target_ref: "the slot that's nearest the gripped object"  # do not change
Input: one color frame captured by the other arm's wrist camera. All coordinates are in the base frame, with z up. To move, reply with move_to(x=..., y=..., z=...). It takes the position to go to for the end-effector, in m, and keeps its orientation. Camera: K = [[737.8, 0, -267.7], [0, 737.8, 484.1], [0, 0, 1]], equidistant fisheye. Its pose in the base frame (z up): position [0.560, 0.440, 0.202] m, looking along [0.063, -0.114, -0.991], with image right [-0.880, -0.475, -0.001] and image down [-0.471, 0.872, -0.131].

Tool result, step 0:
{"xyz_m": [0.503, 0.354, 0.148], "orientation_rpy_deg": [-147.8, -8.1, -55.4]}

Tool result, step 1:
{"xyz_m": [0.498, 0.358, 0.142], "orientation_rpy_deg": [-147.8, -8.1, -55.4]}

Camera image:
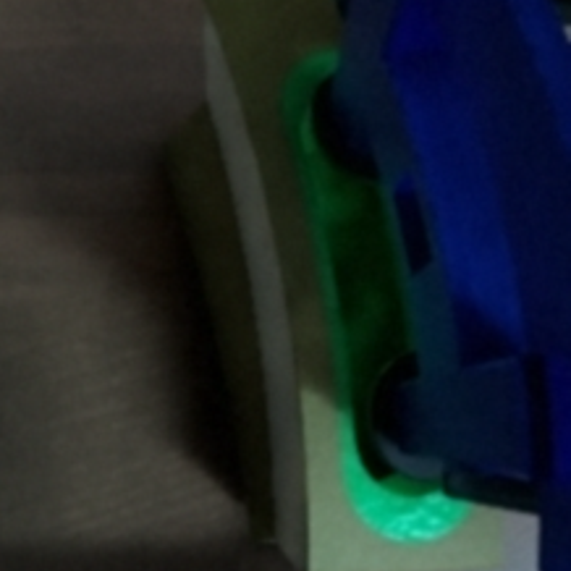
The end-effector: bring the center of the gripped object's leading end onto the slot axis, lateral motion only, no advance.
move_to(x=0.497, y=0.360, z=0.142)
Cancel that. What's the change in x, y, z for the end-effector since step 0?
[-0.005, 0.004, -0.006]
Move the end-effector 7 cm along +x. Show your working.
Now at [0.498, 0.358, 0.142]
Move by [0.070, 0.000, 0.000]
x: 0.498 + 0.070 = 0.568
y: 0.358 + 0.000 = 0.358
z: 0.142 + 0.000 = 0.142
So: move_to(x=0.568, y=0.358, z=0.142)
